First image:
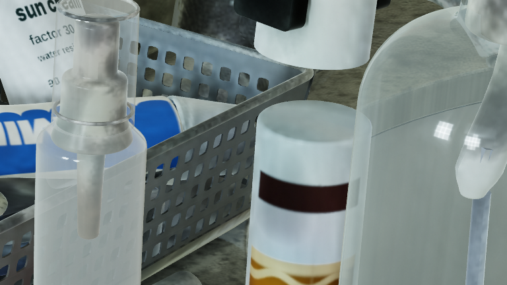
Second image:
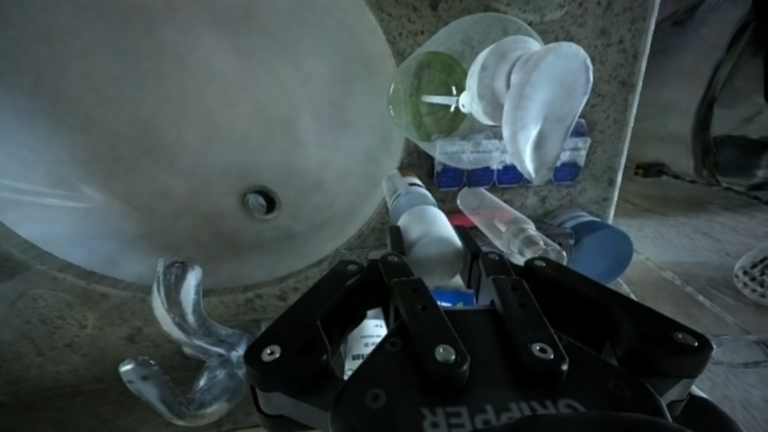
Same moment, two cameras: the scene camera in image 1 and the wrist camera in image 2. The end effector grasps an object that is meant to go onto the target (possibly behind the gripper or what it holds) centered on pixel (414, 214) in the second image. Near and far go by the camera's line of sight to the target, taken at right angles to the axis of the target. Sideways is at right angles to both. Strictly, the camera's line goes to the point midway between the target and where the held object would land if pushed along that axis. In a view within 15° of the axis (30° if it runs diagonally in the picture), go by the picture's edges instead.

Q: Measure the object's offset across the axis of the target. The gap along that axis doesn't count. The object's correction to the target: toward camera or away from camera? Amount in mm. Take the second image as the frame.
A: Toward camera, 2.8 mm.
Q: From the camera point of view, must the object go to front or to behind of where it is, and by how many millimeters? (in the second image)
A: To front, 2.8 mm
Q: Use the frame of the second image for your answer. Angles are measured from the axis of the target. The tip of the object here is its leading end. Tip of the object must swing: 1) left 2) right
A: 1
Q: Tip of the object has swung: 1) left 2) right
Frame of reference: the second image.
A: 2
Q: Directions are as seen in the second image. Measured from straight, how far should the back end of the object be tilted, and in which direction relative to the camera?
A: 2°, away from the camera
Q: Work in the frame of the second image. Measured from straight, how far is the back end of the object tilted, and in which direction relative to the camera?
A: 2°, toward the camera
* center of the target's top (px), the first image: (315, 119)
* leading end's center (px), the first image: (311, 51)
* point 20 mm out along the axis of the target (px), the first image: (320, 56)
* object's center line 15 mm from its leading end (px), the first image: (317, 2)
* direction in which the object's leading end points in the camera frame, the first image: [-0.11, 0.93, 0.34]
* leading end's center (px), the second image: (422, 229)
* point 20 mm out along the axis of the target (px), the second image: (420, 225)
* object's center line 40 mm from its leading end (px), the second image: (433, 261)
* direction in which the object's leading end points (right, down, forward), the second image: [-0.02, -0.38, 0.93]
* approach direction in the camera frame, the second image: [-0.08, -0.38, 0.92]
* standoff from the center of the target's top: 21.3 mm
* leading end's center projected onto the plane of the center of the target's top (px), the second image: (416, 217)
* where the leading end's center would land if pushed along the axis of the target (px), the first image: (306, 118)
